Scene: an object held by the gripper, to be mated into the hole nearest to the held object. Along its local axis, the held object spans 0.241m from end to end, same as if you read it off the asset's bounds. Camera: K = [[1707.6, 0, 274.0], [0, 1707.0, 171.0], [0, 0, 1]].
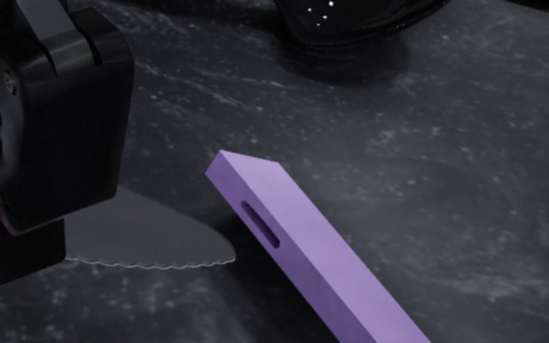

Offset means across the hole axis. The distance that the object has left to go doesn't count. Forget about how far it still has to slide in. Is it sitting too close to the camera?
No
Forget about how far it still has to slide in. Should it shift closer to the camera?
Yes
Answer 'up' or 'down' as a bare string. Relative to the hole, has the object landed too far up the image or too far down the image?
down
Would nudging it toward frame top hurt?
No
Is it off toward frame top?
No
